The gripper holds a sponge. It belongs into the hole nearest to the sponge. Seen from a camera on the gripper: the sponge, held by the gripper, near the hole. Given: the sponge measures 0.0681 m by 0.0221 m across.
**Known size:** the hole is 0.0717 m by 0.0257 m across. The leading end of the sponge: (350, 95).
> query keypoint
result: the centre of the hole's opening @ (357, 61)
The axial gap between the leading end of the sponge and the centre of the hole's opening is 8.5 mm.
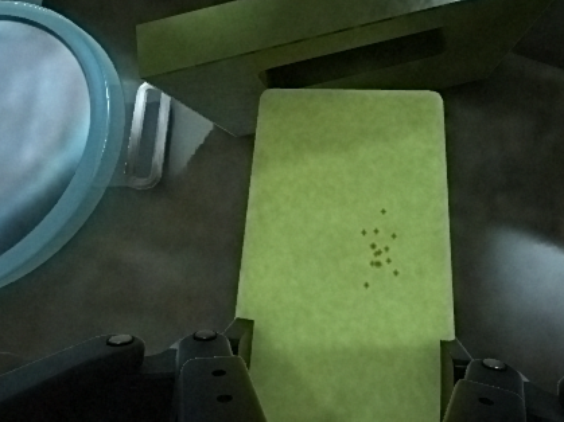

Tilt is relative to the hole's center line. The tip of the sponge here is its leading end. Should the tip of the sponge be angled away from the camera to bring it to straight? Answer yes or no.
no

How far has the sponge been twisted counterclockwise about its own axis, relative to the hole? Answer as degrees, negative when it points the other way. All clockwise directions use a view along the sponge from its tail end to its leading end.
-0.2

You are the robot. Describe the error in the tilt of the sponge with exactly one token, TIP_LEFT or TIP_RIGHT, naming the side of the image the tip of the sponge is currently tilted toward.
TIP_RIGHT

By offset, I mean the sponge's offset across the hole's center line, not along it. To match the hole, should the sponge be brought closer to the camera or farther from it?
Closer

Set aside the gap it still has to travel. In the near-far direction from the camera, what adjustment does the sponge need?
Move it nearer the camera.

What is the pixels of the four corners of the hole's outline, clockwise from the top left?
(254, 72), (461, 22), (445, 53), (271, 94)

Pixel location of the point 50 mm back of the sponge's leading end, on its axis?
(345, 230)

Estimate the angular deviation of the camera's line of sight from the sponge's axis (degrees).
70.5°

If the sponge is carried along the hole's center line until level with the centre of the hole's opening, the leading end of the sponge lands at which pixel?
(345, 76)

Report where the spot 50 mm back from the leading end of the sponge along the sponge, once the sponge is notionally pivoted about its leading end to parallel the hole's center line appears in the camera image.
(383, 227)

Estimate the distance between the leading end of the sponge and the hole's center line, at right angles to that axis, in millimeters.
13 mm
